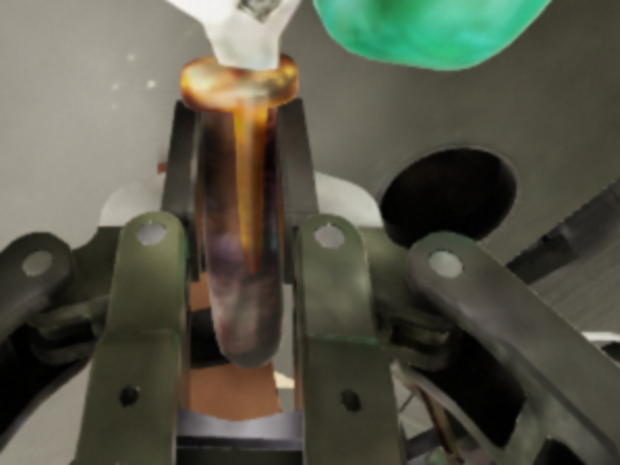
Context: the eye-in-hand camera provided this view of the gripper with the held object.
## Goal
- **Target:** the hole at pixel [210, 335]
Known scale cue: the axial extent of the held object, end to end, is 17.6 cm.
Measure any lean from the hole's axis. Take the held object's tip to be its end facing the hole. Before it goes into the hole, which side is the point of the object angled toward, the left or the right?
It's angled toward the left.
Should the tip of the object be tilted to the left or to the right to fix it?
The tip should be tilted to the right.
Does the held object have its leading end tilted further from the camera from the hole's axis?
Yes
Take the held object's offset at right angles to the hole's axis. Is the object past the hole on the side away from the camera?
No
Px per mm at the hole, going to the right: 3.0
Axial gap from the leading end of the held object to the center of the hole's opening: 2 mm
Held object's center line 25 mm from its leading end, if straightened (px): (240, 304)
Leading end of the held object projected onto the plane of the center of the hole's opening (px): (251, 361)
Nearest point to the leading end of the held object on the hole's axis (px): (209, 331)
